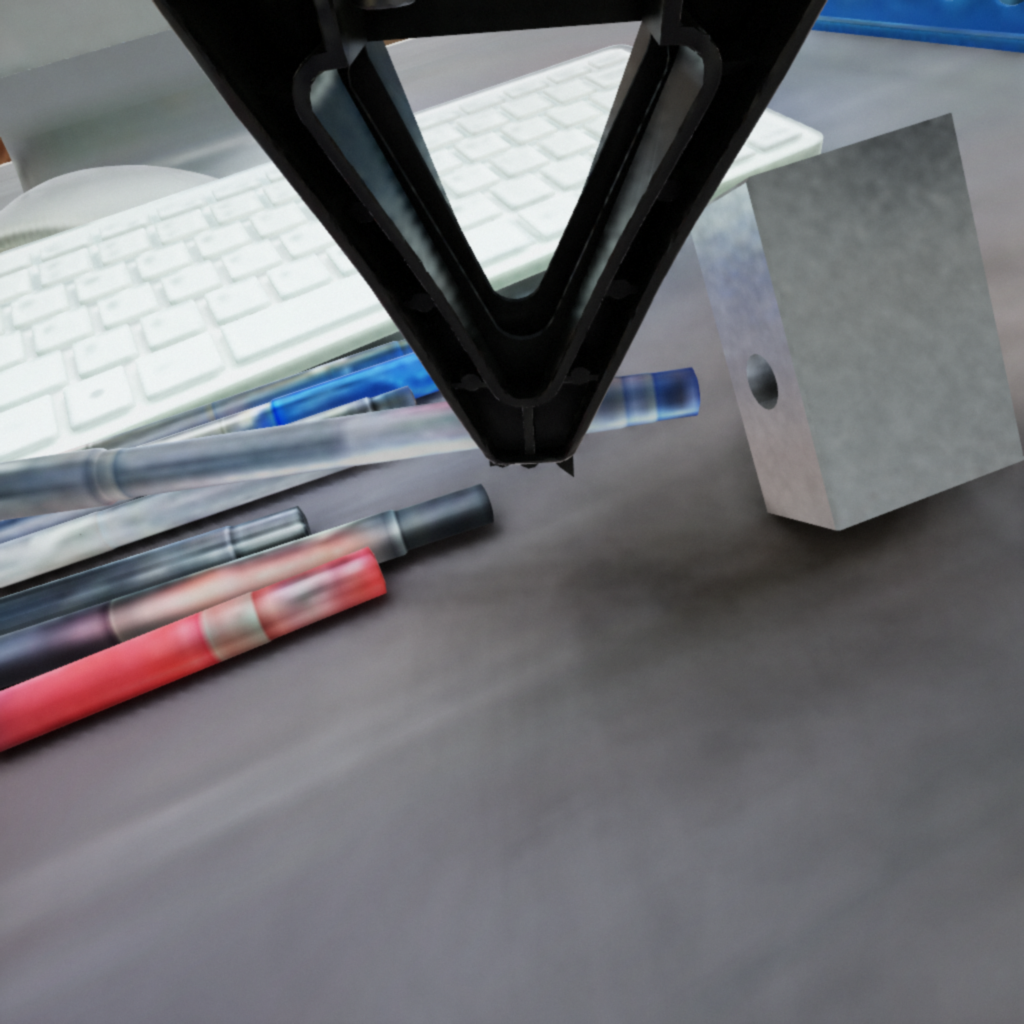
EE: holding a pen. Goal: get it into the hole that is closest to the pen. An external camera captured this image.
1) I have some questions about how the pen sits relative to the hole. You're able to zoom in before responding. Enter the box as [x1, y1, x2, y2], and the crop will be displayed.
[570, 230, 830, 490]
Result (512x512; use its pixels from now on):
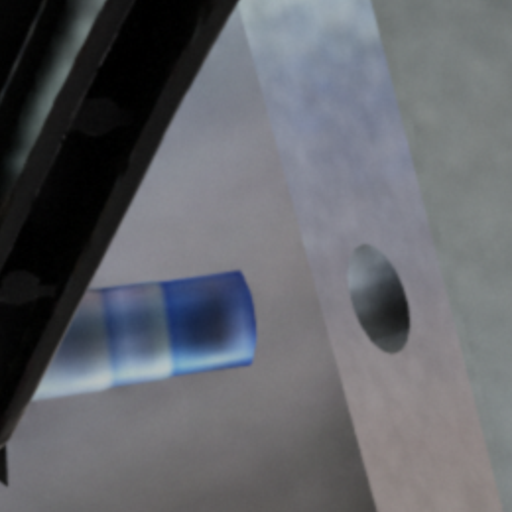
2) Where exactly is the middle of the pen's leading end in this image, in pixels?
[251, 317]
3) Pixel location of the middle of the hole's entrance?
[377, 299]
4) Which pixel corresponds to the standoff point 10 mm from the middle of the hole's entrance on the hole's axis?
[266, 338]
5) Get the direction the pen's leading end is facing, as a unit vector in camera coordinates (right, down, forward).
[0.98, -0.13, -0.12]
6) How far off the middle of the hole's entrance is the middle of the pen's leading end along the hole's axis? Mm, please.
11 mm
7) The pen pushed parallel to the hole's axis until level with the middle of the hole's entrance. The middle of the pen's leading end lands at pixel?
[379, 272]
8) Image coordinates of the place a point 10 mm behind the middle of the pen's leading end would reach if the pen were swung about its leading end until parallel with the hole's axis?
[136, 357]
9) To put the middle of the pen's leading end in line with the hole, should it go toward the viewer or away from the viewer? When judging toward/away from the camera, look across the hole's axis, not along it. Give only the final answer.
Away
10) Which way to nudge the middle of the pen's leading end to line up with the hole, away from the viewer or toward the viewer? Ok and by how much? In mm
Away, 2 mm
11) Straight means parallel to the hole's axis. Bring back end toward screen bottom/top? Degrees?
Toward screen bottom, 11°
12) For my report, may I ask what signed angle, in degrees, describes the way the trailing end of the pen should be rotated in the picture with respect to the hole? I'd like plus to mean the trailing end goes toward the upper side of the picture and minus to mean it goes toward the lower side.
-11°
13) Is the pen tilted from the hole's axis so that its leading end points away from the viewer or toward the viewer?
Toward
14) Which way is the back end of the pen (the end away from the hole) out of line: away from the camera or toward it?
Away from the camera
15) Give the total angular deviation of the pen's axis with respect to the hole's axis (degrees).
18°
